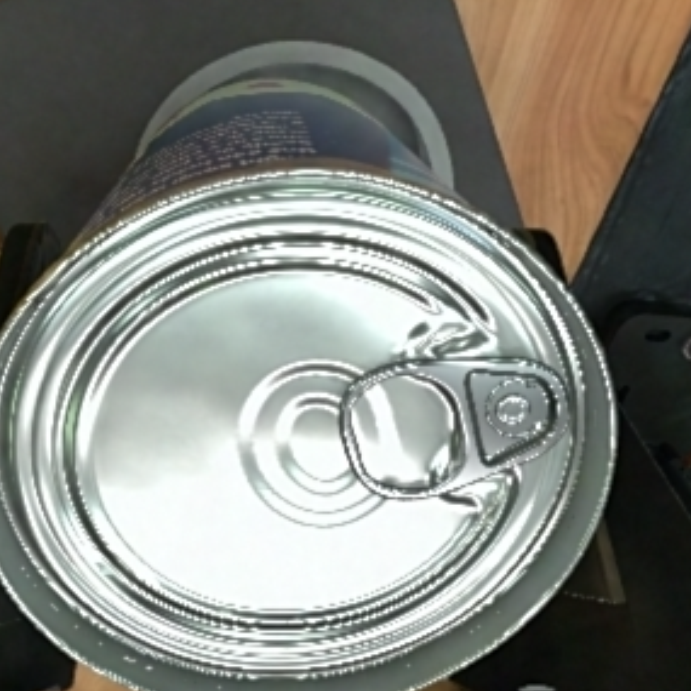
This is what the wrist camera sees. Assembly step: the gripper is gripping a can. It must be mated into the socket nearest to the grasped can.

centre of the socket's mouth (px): x=294, y=202
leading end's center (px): x=272, y=221
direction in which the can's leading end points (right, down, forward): [-0.06, -0.30, 0.95]
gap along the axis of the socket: 8.6 mm
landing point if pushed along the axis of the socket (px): x=271, y=208
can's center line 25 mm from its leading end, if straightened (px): x=275, y=268
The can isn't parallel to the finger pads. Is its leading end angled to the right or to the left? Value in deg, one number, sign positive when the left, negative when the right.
+1
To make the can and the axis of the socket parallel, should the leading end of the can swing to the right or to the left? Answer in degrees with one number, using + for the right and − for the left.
+1
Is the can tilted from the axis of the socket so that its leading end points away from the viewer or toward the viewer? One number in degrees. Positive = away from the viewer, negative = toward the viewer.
+11
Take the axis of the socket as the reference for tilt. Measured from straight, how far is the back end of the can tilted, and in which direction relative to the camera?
11°, toward the camera
